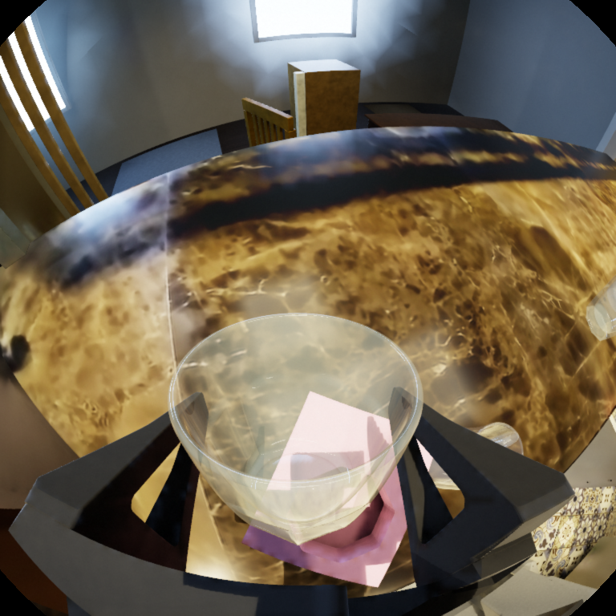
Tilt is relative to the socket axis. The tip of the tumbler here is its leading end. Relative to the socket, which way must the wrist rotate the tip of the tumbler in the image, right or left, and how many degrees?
Right, 1.5 degrees

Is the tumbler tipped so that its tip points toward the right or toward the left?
Its tip points toward the left.

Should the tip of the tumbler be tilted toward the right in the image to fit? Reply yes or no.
yes

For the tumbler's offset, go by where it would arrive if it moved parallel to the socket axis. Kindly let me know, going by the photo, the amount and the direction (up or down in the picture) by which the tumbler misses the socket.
Up, 28.8 mm

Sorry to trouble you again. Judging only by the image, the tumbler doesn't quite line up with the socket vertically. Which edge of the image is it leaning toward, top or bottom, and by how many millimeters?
Top, 28.8 mm

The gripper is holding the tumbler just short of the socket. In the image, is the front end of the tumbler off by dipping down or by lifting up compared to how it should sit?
down

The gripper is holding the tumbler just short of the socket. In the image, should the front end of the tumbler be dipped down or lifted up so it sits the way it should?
up

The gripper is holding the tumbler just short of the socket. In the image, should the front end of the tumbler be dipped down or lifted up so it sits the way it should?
up

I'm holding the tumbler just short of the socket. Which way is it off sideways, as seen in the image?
Left.

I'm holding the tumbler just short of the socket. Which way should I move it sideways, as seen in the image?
Right.
